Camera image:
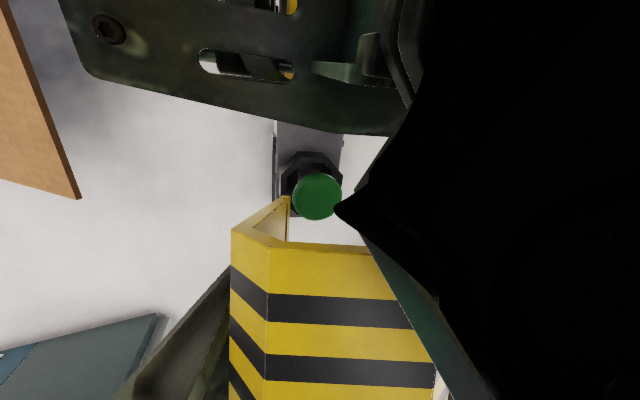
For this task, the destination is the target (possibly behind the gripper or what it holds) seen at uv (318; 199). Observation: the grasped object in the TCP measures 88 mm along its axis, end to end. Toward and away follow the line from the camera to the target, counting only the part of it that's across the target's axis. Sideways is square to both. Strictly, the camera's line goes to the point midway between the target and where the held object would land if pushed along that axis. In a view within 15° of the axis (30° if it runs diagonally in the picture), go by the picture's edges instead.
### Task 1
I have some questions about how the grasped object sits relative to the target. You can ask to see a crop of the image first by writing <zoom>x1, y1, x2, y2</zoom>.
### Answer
<zoom>170, 40, 530, 400</zoom>
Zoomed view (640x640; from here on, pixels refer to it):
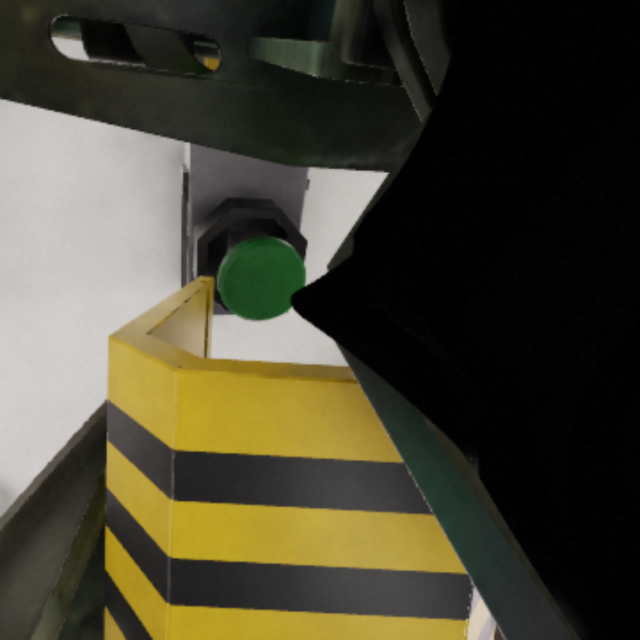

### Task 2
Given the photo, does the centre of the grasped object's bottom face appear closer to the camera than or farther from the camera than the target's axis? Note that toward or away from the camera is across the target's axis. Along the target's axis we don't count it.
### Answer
farther

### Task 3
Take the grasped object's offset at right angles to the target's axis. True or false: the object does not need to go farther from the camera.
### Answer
True

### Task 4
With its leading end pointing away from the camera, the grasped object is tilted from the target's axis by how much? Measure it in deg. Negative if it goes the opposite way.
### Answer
23

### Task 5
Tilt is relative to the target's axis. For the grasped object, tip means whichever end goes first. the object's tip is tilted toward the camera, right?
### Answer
no
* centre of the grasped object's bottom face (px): (284, 355)
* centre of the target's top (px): (264, 284)
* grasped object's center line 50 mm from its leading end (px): (295, 428)
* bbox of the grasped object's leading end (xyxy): [193, 276, 378, 431]
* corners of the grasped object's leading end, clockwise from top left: (199, 276), (378, 287), (364, 431), (193, 421)
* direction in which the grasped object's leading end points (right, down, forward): [0.00, -0.13, 0.99]
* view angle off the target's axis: 29 degrees
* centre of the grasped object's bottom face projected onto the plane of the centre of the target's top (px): (270, 327)
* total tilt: 23 degrees
